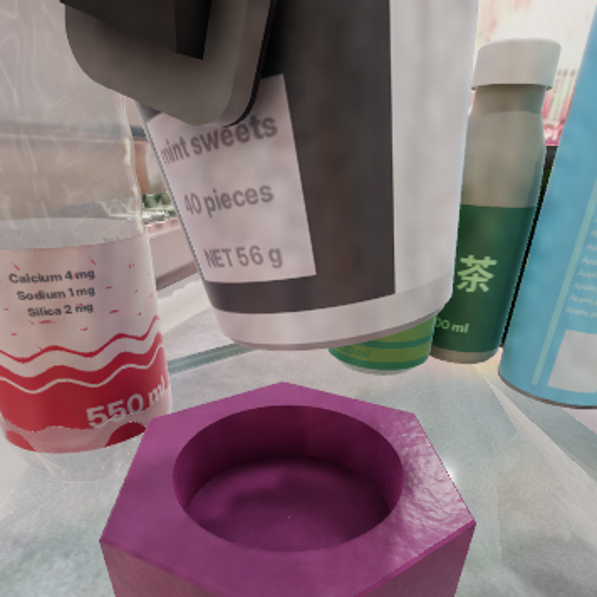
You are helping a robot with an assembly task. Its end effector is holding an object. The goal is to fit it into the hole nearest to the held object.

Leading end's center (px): (333, 311)
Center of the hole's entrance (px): (289, 462)
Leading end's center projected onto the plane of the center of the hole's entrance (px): (324, 457)

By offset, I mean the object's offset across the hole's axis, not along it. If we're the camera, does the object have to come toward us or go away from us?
toward us

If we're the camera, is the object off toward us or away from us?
away from us
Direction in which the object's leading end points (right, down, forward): [0.16, 0.88, 0.44]

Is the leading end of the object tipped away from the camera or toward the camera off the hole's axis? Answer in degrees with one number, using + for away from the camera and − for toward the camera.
-3

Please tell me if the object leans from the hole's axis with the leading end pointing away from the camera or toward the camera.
Toward
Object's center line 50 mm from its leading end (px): (294, 39)

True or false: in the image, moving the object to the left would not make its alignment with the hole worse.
True

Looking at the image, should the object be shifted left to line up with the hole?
Yes

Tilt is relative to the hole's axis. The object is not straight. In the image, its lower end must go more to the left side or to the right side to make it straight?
left
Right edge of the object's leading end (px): (445, 293)
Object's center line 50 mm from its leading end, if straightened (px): (350, 30)
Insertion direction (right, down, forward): [-0.03, 0.87, 0.50]
